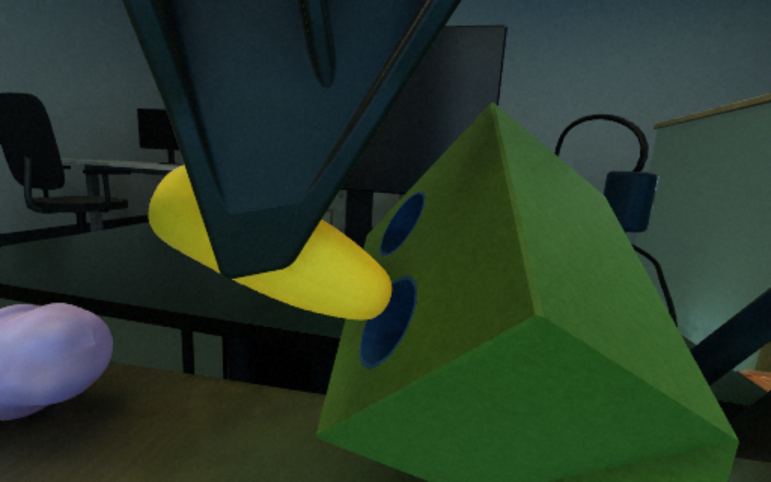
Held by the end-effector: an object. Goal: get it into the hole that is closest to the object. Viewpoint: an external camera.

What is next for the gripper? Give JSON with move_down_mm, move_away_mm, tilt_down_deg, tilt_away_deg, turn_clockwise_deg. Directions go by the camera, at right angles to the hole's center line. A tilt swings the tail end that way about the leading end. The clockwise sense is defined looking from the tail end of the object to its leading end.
{"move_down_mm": 3.4, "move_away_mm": -0.8, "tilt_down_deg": -2, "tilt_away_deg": -7, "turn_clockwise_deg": 0}
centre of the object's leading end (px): [387, 301]
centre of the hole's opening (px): [386, 319]
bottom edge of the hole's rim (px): [364, 362]
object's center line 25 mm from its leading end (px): [281, 250]
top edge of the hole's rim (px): [407, 279]
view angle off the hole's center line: 66°
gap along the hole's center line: 1.5 mm
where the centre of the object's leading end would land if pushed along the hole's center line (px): [392, 305]
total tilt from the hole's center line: 7°
